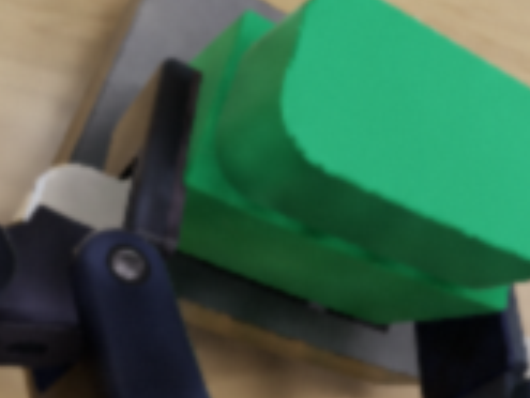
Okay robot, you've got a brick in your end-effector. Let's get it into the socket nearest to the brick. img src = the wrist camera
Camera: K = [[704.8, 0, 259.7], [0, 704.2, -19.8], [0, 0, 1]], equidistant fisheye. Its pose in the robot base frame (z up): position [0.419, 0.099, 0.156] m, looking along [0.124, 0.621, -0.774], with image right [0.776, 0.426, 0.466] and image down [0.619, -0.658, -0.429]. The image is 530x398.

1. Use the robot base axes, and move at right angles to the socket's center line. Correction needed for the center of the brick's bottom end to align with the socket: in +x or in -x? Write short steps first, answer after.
Move down in the image ≈ 2.0 mm, along [0.75, -0.66, 0.00]
Move away from the camera ≈ 3.7 mm, along [0.66, 0.75, 0.00]
x: 2.0 × 0.75 + 3.7 × 0.66 = 3.9 mm
So: +x
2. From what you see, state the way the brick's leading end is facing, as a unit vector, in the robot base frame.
[0.01, 0.00, -1.00]
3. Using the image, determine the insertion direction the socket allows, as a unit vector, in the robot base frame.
[0.00, 0.00, -1.00]
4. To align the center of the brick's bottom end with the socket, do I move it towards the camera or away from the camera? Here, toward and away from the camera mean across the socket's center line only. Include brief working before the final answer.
Leading end at [276, 211], socket at [286, 217]
Gap along the axis ≈ 3.2 mm
Pushed straight in, it lands at [269, 213]
Its miss has a component of 15.3 px towards the camera
Scale that way ≈ 4.07 px/mm
Offset = 15.3 / 4.07 = 3.8 mm
So: Away
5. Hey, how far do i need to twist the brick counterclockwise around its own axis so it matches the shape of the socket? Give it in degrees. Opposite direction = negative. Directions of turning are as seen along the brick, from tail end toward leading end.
0
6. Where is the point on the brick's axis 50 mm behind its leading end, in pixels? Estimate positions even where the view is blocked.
[435, 152]
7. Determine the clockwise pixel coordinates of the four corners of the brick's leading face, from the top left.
[166, 81], [407, 197], [380, 325], [111, 220]
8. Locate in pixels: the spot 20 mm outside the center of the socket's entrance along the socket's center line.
[339, 201]
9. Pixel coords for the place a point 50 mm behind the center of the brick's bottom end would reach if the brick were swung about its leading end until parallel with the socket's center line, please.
[438, 154]
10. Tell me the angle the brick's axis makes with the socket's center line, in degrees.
1°
